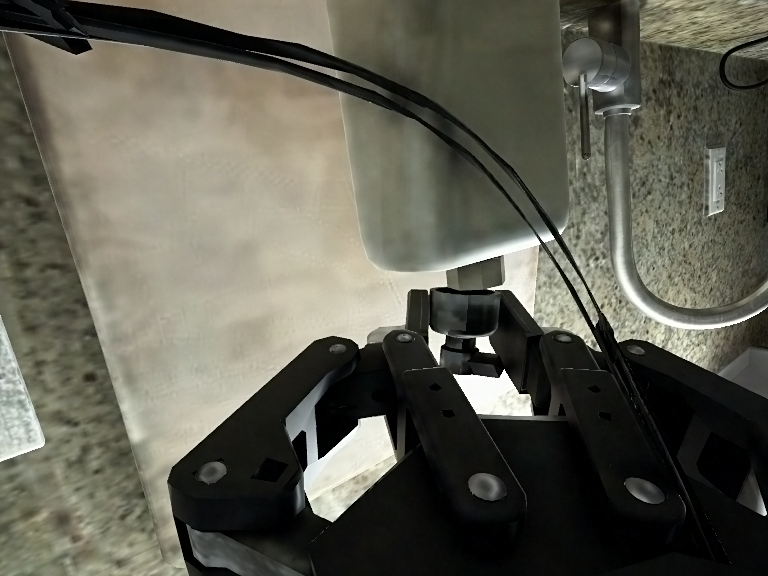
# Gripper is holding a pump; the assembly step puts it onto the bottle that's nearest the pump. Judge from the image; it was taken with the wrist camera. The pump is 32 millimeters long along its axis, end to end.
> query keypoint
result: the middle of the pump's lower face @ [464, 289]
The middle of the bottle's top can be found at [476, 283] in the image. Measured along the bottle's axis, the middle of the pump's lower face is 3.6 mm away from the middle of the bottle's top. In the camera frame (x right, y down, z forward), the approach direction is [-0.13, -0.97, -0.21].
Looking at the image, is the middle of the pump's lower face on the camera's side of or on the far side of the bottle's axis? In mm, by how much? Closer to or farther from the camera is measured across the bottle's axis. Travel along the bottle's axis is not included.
far side, 7.7 mm
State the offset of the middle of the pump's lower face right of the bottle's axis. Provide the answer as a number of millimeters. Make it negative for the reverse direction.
-4.2
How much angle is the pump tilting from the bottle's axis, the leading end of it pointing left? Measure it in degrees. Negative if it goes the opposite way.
-10
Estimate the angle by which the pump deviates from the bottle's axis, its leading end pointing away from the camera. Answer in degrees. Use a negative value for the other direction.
5
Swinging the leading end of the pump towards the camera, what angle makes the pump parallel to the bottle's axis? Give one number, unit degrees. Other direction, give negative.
5
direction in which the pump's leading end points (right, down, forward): [0.05, -0.99, -0.15]
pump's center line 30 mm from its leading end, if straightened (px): [472, 366]
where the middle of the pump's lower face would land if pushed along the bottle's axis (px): [463, 279]
